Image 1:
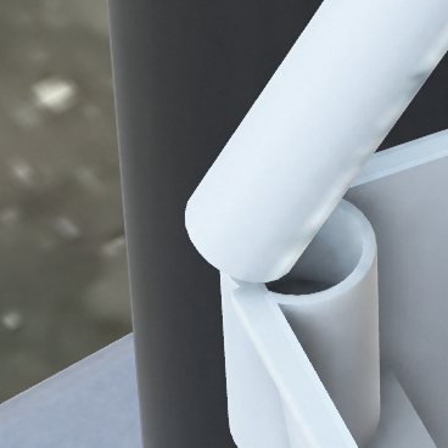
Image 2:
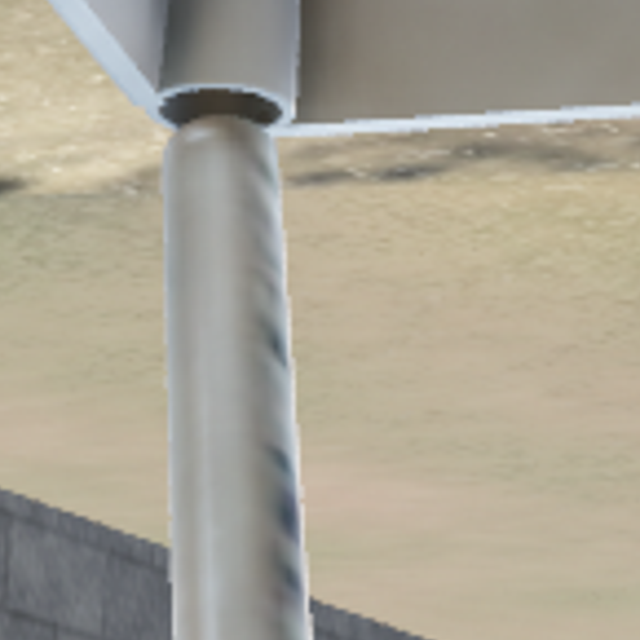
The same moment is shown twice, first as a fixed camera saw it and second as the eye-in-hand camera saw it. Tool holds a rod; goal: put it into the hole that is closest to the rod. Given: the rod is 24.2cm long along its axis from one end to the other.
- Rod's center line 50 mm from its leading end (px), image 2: (234, 470)
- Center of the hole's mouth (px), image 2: (219, 111)
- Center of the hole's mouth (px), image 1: (297, 245)
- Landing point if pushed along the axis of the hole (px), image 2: (220, 131)
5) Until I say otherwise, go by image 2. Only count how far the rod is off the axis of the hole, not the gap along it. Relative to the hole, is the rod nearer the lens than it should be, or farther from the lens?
Farther
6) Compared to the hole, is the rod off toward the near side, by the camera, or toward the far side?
Toward the far side, 6.7 mm.
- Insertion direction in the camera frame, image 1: [0.01, 0.71, 0.70]
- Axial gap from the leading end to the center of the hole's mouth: 3.3 mm
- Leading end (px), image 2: (219, 156)
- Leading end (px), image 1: (240, 234)
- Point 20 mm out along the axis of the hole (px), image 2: (212, 269)
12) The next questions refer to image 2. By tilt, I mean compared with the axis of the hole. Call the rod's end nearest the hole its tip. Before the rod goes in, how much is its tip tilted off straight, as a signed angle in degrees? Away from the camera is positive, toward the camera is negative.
+27°
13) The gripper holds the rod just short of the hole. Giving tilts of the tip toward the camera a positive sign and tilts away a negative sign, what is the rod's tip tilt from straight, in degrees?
-27°
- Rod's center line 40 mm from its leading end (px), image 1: (393, 13)
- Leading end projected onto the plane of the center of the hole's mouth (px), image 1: (241, 253)
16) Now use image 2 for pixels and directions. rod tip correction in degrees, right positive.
4
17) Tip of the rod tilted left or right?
Left
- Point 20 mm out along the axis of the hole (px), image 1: (293, 126)
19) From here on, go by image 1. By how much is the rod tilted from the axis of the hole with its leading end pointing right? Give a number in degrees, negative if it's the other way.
-27
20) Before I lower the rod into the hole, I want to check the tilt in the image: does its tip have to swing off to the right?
Yes
